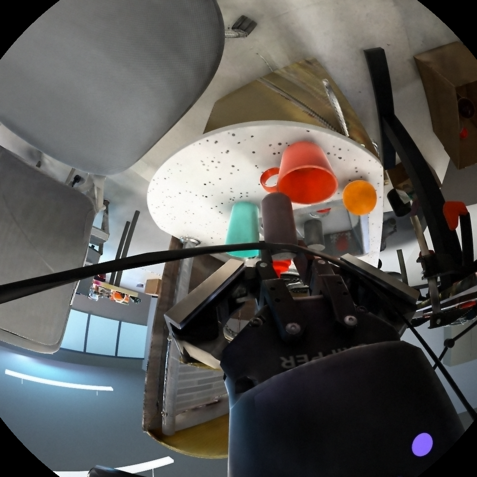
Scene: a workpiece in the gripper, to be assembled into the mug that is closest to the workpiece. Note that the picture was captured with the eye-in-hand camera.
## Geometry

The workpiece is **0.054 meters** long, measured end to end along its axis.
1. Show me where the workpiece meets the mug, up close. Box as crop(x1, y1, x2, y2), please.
crop(210, 120, 390, 300)
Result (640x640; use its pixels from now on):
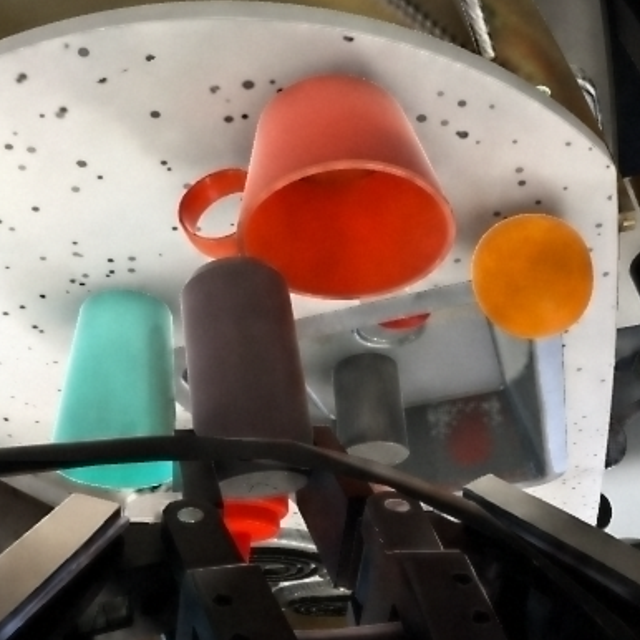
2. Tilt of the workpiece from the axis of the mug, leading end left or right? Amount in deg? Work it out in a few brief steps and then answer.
Leading end at [232, 281]
50 mm back along its center line: [257, 469]
If it were straight, that would be at [230, 466]
The difference has a component of 25.6 px right
At about 4.43 px/mm, that's 25.6 / 4.43 = 5.8 mm
Its back end leans asin(5.8 / 50) = 7° that way, so its leading end points left
=> 7° left
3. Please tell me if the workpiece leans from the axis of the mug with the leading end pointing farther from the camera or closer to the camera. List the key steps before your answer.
If it were straight, the workpiece would be seen about 54° from end-on
It's seen about 58° from end-on
Its back end leans 58 - 54 = 4° farther from the camera, so its leading end points closer to the camera
=> closer
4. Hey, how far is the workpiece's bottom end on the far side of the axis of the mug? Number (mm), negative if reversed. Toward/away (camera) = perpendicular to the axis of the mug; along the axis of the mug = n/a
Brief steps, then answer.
Leading end at [232, 281], mug at [346, 239]
Gap along the axis ≈ 11.9 mm
Pushed straight in, it lands at [232, 244]
Its miss has a component of 0.1 px farther from the camera
Scale that way ≈ 2.39 px/mm
Offset = 0.1 / 2.39 = 0.0 mm
=> 0.0
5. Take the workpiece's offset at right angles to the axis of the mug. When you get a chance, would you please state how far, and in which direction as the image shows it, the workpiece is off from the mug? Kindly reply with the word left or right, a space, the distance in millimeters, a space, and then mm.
left 30.3 mm
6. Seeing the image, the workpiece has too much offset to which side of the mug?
The left
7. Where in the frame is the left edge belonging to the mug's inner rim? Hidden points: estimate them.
[244, 244]
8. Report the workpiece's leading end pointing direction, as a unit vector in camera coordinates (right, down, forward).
[-0.04, -0.92, 0.38]
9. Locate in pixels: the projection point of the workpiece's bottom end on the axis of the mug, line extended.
[351, 276]
